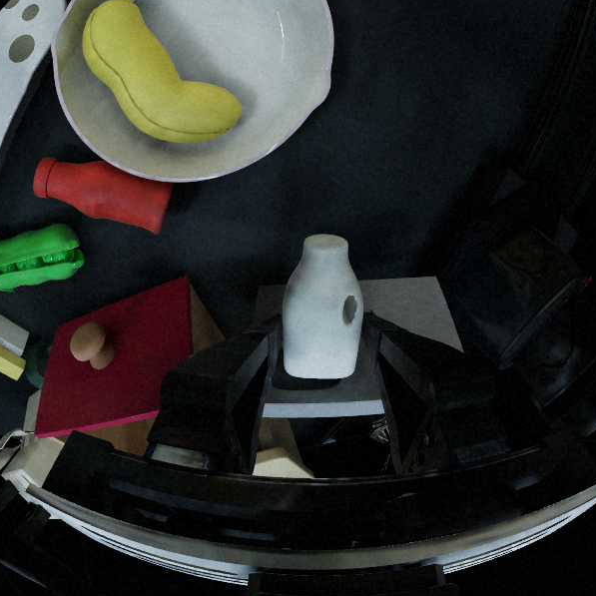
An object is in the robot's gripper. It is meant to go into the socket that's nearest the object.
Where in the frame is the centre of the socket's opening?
x=304, y=363
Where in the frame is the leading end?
x=319, y=360
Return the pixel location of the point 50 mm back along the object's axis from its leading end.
x=323, y=282
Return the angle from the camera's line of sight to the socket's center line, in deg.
30 degrees
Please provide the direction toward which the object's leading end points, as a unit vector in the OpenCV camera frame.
[-0.02, 0.89, 0.46]
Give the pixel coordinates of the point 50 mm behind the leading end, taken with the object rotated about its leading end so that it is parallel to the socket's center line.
x=313, y=302
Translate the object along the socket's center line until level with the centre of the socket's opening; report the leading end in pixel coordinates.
x=319, y=364
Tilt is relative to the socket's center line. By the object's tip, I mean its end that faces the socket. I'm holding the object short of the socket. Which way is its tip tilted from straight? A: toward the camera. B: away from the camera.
A
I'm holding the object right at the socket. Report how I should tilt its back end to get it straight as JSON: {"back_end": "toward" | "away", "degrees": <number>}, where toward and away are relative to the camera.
{"back_end": "toward", "degrees": 16}
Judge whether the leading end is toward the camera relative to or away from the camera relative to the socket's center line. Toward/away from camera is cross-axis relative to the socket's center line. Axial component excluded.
toward
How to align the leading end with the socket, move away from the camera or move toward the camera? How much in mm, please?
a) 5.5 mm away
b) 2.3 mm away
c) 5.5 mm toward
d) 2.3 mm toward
b
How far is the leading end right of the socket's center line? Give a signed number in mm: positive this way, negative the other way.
8.6
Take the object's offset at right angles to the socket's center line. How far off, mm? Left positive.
-8.6 mm
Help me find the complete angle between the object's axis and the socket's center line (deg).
18 degrees
